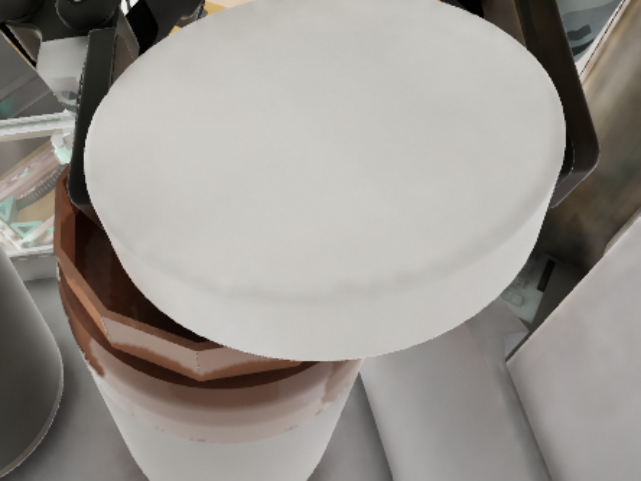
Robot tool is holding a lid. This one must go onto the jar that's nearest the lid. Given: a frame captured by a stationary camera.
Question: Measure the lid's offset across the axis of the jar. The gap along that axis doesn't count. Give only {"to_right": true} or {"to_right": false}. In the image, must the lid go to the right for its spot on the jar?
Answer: {"to_right": false}
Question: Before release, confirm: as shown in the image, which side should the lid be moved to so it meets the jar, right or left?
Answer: Left
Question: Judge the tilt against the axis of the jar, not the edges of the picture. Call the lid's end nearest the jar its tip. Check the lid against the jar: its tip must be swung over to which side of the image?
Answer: Left
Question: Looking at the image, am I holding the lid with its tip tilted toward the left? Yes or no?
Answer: No
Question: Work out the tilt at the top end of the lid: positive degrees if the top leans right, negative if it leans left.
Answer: -9°
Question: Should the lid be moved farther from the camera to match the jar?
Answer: Yes
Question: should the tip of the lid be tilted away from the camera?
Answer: yes
